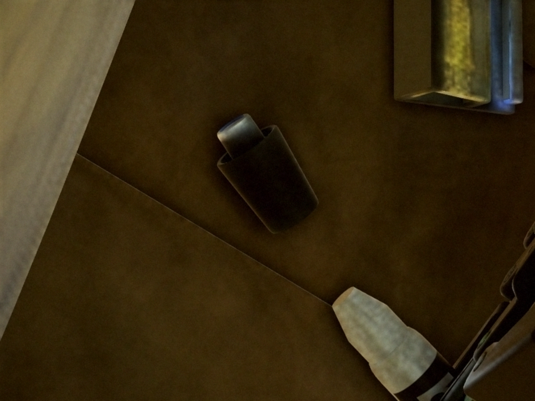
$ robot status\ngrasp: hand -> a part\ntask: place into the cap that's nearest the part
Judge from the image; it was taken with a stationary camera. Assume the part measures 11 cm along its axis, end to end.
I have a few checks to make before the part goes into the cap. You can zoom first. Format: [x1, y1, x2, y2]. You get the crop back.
[190, 81, 510, 401]
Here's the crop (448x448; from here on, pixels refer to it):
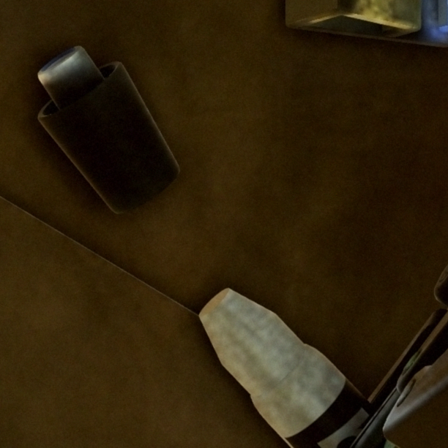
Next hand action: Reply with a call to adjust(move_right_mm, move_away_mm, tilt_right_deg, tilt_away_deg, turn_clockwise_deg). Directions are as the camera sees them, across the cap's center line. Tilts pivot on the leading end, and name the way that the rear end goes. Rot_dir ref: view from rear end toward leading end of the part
adjust(1.4, -1.3, -9, 5, 0)
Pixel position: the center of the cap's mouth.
[146, 189]
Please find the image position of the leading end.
[214, 302]
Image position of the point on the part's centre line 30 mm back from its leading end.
[317, 411]
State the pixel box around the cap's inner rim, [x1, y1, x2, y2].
[114, 167, 178, 212]
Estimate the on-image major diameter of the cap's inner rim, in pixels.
76 px
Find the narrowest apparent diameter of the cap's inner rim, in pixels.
18 px
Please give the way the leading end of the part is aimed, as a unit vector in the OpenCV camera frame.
[-0.68, -0.72, -0.12]
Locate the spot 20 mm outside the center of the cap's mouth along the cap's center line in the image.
[202, 273]
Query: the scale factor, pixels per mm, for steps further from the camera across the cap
1.2
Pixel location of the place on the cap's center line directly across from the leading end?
[221, 300]
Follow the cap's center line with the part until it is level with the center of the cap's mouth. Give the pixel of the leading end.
[139, 192]
